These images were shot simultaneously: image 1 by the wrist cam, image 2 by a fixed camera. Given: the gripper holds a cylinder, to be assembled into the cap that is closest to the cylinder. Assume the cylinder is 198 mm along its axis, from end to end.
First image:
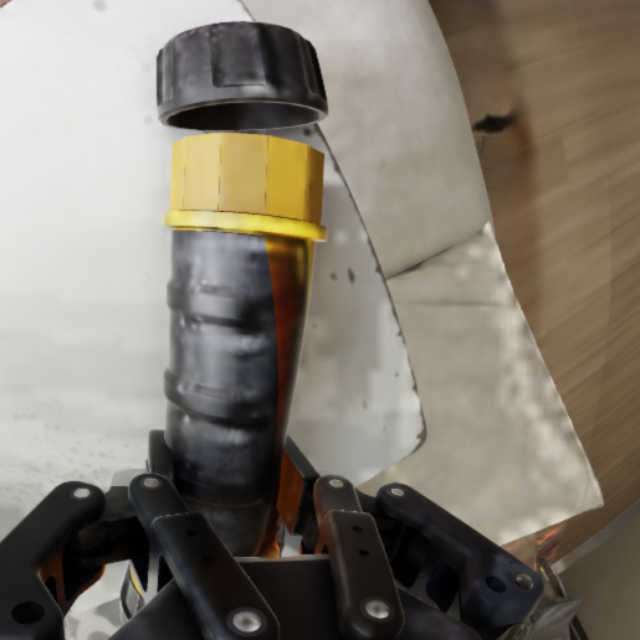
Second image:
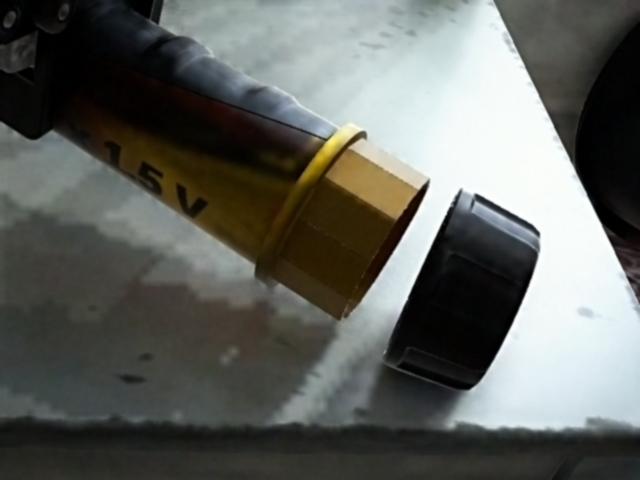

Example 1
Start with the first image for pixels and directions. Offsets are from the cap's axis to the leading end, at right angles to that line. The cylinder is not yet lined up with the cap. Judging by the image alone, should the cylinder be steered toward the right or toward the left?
Toward the left

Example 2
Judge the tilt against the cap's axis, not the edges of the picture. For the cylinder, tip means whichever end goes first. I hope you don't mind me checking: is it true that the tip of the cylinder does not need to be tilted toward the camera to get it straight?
No

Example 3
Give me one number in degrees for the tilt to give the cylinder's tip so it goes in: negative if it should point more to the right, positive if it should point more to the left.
+6.4°

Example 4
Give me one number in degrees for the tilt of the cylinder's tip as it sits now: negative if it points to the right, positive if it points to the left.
-6.4°

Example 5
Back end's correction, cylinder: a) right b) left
a

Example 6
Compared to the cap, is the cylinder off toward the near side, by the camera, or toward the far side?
Toward the near side, 2.0 mm.

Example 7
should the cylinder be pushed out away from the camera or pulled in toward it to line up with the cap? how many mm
pushed out away from the camera, 2.0 mm
